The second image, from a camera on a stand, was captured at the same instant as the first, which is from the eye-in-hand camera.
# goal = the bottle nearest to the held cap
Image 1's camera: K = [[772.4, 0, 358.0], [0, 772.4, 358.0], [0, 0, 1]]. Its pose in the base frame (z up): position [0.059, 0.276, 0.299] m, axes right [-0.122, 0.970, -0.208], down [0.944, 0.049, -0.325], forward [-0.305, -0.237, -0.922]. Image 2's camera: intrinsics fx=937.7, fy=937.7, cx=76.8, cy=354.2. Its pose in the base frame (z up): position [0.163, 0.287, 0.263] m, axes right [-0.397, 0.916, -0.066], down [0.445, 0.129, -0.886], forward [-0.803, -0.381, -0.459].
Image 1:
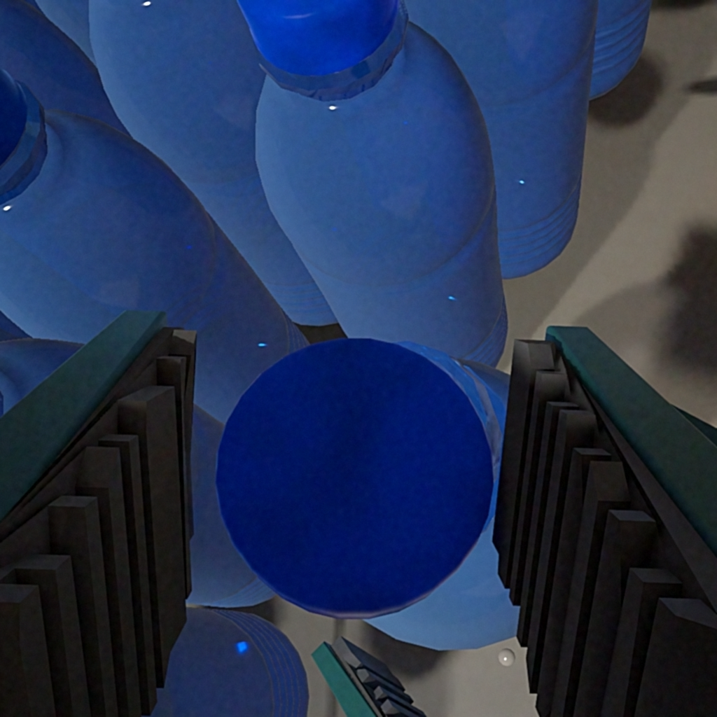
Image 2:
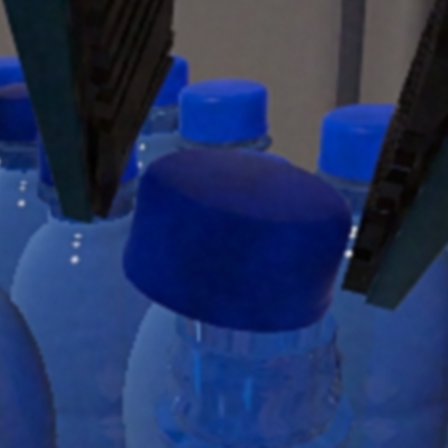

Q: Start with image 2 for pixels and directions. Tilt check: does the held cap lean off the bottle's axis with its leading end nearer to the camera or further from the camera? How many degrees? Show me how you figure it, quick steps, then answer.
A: Leading end at (225,277)
10 mm back along its center line: (242,211)
If it were straight, that would be at (225,208)
The difference has a component of 1.0 px nearer to the camera
At about 2.47 px/mm, that's 1.0 / 2.47 = 0.4 mm
Its upper end leans asin(0.4 / 10) = 2° that way, so its leading end points further from the camera
=> further, 2°

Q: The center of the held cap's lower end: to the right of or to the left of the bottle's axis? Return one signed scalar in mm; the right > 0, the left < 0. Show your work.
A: Leading end at (225,277), bottle at (254,322)
Gap along the axis ≈ 11.3 mm
Pushed straight on, it lands at (224,350)
Its miss has a component of 29.2 px to the left
Scale that way ≈ 6.86 px/mm
Offset = 29.2 / 6.86 = 4.3 mm
=> -4.3

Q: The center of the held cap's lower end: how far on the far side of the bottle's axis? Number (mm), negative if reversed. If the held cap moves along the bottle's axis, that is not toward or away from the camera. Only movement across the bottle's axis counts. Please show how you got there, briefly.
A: Image 2: leading end at (225,277), bottle at (254,322)
Image 1: leading end at (353,487), bottle at (394,425)
Let g be the gap along the axis, d the offset away from image 2's camera, and s the offset to the right in image 2
s ≈ -4.2 mm
In image 2 it looks 6.0 mm out along the axis: 0.9 g + 0.43 d + 0.01 s = 6.0
In image 1 it looks -3.2 mm out along the axis: 0.29 g + 0.87 d - 0.4 s = -3.2
Solving: g = 11.2 mm, d = -9.3 mm
=> -9.3

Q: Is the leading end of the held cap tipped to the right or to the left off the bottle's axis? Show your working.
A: Leading end at (225,277)
10 mm back along its center line: (242,211)
If it were straight, that would be at (225,208)
The difference has a component of 16.7 px to the right
At about 7.62 px/mm, that's 16.7 / 7.62 = 2.2 mm
Its upper end leans asin(2.2 / 10) = 13° that way, so its leading end points to the left
=> left
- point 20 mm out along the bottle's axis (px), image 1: (364,381)
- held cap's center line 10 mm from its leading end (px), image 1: (354,471)
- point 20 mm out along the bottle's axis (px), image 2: (257,195)
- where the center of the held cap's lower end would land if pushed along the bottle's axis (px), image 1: (372,502)

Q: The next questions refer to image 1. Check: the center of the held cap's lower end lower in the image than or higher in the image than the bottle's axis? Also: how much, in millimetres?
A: lower, 10.0 mm

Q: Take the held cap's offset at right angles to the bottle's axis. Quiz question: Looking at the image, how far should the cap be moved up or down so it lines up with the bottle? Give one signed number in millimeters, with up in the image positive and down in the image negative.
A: +10.0 mm
